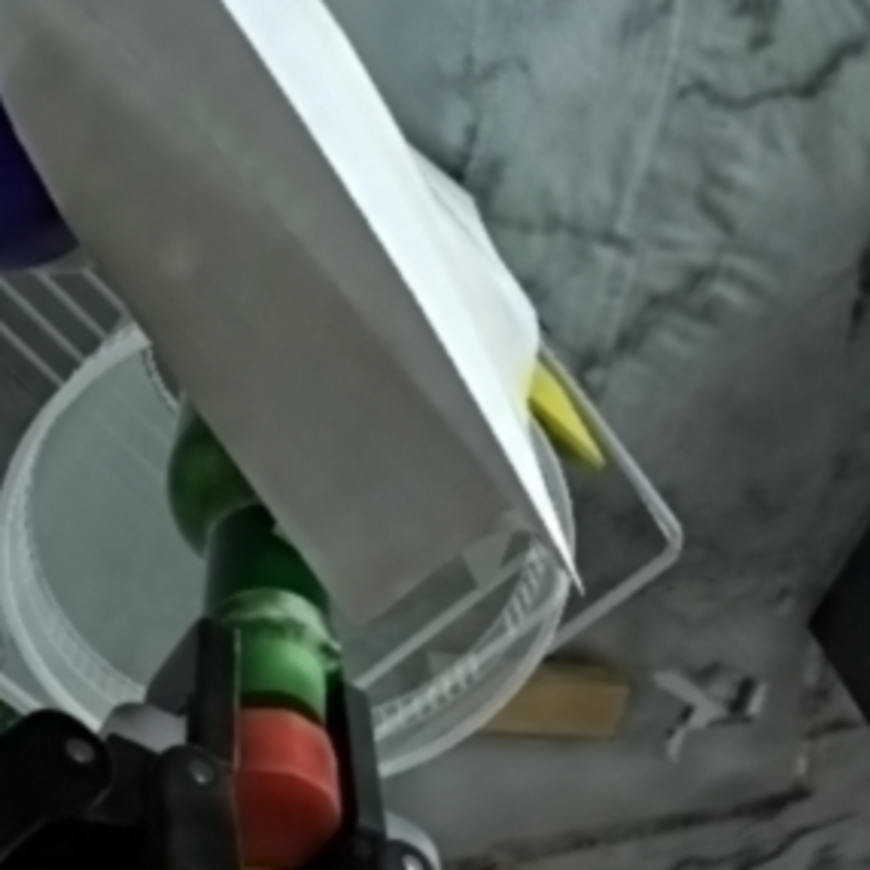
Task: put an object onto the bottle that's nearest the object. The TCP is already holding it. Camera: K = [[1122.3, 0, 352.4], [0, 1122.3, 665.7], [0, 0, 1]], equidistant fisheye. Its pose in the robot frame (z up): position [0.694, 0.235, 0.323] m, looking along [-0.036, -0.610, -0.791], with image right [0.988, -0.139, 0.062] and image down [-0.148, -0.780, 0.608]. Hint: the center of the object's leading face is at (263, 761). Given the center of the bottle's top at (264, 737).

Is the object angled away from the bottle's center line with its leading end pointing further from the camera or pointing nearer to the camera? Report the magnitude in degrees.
0°
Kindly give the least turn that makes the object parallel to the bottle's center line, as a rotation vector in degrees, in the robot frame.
[0, 0, 0]
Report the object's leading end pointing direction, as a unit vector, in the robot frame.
[-0.01, 0.01, -1.00]
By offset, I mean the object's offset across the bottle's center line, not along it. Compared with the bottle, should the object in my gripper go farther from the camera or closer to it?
It should go closer to the camera.
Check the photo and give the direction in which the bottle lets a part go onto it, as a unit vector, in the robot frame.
[0.00, 0.00, -1.00]
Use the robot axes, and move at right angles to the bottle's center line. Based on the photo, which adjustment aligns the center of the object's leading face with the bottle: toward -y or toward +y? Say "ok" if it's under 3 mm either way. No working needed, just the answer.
ok
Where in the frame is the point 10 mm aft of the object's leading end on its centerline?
(263, 803)
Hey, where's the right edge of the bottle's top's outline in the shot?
(326, 737)
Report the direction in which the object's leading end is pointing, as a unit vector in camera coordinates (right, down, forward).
[-0.07, -0.61, 0.79]
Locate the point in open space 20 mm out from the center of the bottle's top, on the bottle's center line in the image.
(264, 823)
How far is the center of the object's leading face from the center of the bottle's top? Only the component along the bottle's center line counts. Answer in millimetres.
4 mm
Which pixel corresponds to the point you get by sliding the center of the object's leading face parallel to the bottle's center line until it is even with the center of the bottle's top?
(263, 744)
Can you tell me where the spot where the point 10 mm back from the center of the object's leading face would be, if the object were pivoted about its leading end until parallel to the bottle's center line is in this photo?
(263, 803)
